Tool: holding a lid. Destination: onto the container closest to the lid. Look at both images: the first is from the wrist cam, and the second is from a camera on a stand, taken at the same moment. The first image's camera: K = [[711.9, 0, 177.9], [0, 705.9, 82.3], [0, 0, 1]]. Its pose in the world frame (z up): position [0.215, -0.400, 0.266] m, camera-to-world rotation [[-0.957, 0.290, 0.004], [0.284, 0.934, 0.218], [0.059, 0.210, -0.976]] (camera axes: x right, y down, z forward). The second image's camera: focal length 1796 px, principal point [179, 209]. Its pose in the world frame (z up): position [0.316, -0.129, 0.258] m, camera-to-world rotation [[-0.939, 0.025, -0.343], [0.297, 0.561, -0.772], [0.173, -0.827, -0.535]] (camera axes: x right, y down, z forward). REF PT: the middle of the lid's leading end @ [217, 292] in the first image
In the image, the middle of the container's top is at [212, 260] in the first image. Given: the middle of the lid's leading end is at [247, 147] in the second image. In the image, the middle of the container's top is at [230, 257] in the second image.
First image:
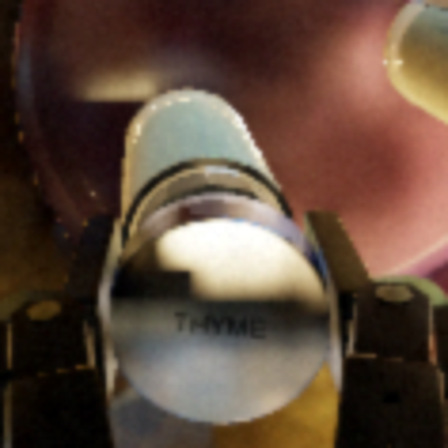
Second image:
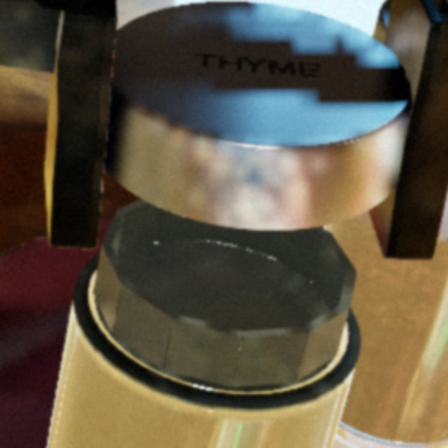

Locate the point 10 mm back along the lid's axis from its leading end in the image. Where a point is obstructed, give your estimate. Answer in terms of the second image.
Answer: [255, 84]
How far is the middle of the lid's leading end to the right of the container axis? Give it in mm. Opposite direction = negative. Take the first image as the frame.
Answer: -0.5
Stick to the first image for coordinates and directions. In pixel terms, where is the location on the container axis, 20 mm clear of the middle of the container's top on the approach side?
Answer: [223, 304]
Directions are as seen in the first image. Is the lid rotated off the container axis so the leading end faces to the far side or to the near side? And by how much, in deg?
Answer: Far side, 2.1 deg
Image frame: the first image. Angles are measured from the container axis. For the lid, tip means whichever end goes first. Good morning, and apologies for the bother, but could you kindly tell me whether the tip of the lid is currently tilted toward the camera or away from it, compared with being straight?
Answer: Away
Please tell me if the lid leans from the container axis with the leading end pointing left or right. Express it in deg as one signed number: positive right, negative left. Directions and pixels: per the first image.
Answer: 4.9
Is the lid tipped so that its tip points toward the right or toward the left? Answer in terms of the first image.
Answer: Its tip points toward the right.
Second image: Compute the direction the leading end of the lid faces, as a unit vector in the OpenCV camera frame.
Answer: [-0.08, 0.85, 0.53]
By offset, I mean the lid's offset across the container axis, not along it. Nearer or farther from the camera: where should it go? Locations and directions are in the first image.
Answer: farther
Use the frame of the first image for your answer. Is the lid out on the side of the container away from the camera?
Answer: No
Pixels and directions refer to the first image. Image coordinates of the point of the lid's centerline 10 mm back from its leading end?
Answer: [219, 317]
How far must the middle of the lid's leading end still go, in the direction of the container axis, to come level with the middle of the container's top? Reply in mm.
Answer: 17.8 mm
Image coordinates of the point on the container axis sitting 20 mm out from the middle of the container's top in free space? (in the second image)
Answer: [257, 140]
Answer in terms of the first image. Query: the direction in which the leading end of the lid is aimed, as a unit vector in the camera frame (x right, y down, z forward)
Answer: [0.03, -0.19, 0.98]
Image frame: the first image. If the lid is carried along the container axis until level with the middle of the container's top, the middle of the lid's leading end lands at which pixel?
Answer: [209, 254]
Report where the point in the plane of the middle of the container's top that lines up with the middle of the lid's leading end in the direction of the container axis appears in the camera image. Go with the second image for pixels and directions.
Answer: [224, 250]
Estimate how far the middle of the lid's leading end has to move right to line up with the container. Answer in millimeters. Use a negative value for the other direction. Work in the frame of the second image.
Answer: 1.1
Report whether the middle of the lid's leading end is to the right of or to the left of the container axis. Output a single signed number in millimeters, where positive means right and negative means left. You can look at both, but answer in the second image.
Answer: -1.1
